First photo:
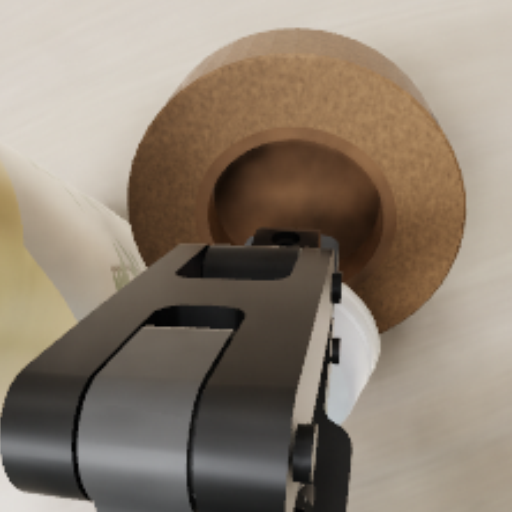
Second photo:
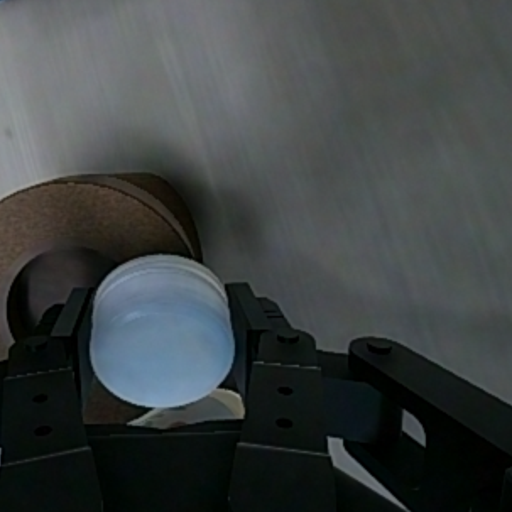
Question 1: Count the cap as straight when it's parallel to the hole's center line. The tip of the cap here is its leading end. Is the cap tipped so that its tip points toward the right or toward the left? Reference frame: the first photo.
Its tip points toward the right.
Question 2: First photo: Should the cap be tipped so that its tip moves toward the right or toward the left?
Its tip should move toward the left.
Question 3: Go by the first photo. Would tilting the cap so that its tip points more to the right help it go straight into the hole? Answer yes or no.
no
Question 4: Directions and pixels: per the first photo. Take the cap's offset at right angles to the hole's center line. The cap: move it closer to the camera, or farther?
Closer
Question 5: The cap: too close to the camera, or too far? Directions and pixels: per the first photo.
Too far
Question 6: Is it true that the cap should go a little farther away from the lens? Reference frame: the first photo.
No
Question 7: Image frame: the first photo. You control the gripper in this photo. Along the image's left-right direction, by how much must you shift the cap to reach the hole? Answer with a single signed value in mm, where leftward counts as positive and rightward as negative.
+4 mm
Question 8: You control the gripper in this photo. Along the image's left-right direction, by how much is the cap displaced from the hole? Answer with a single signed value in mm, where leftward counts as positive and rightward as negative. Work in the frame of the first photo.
-4 mm
